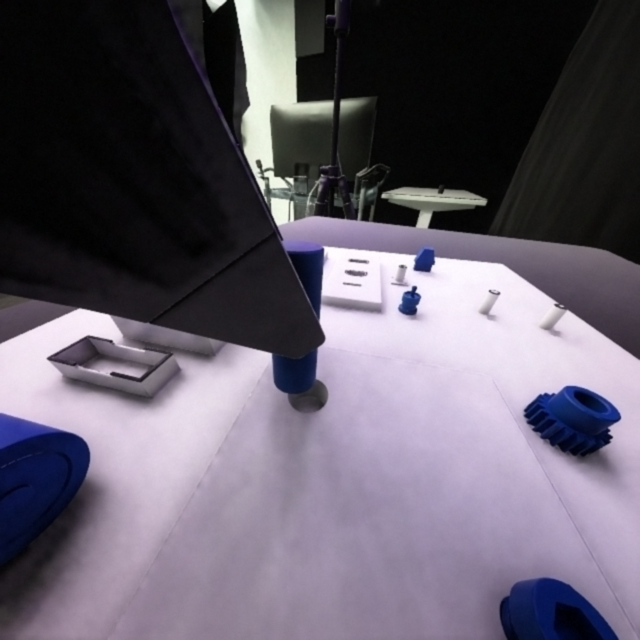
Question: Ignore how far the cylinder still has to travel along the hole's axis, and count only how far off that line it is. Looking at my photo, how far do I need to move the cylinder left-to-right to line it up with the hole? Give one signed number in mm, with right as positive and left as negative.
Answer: +5.1 mm
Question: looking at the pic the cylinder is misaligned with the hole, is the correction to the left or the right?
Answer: to the right
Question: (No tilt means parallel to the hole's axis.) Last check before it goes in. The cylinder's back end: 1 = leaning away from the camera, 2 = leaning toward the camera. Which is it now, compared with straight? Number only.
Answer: 1
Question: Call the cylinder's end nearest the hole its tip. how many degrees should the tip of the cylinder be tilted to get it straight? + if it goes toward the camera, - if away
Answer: -5°
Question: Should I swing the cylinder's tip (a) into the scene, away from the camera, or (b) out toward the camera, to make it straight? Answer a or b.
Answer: a
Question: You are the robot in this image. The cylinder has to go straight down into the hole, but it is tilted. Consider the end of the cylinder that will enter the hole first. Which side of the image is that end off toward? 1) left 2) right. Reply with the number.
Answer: 1
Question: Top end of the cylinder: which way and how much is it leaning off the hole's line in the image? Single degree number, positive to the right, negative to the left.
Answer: 2°
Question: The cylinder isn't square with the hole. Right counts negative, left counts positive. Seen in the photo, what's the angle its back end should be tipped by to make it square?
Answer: 2°
